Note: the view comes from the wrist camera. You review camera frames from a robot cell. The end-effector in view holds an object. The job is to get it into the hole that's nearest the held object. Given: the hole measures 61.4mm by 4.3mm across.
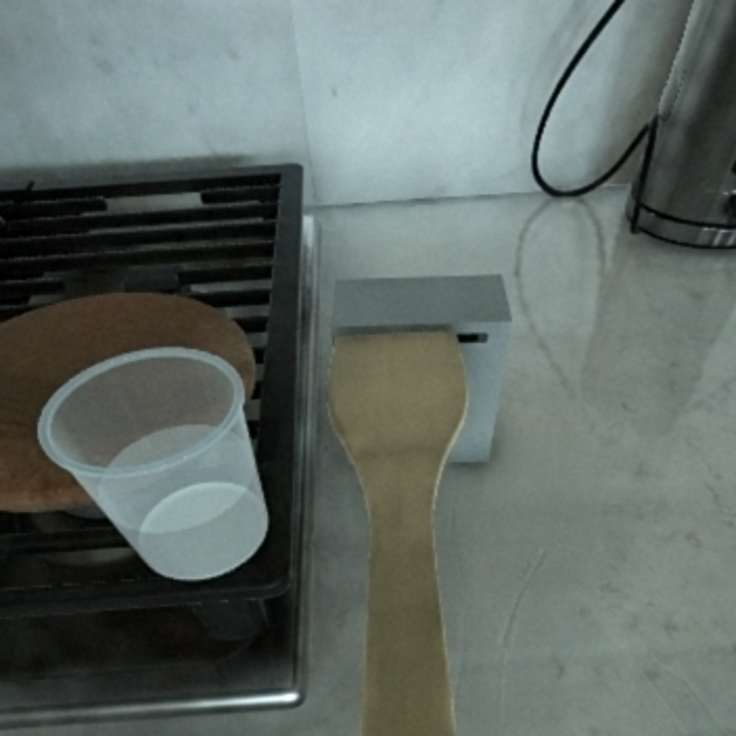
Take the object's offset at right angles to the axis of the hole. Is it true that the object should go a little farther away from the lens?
Yes
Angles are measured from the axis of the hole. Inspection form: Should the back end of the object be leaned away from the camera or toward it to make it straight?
The back end should be leaned 4° away from the camera.
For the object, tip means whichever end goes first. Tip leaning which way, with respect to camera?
Away from the camera.
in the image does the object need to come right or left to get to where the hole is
right
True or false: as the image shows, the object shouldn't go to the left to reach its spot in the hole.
True
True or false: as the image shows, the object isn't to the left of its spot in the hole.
False
